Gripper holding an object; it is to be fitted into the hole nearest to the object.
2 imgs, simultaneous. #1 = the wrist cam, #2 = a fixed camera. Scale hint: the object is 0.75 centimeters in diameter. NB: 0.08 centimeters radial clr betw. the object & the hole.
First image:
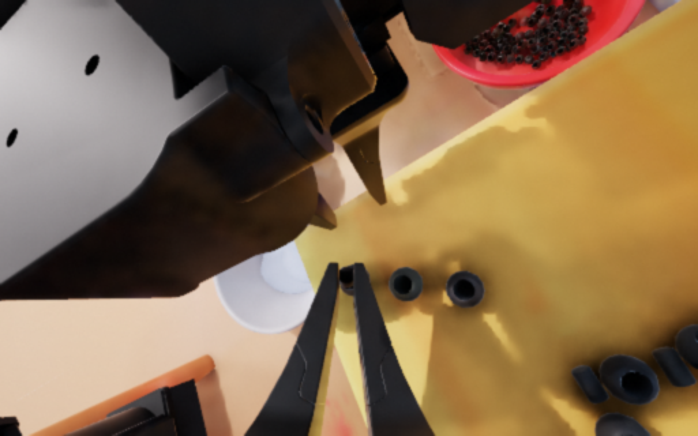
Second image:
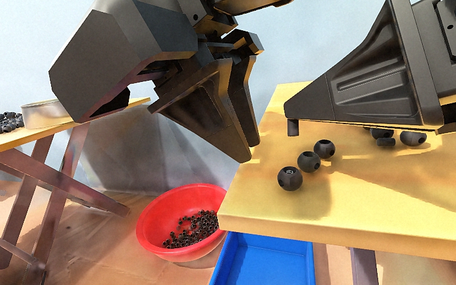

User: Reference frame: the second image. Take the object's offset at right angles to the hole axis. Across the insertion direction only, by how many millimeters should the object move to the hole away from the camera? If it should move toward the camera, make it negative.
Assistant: -8.1 mm
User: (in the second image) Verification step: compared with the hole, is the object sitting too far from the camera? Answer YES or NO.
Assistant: YES
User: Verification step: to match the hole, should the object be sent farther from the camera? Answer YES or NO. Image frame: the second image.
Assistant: NO
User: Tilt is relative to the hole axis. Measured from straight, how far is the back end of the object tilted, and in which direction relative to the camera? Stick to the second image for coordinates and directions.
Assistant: 25°, away from the camera
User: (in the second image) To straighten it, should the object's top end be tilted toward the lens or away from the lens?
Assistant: Toward the lens, 25 degrees.
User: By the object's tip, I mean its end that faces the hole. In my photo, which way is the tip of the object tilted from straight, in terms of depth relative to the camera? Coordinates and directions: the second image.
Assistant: Toward the camera
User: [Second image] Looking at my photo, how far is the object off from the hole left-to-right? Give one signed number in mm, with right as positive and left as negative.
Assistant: +2.8 mm
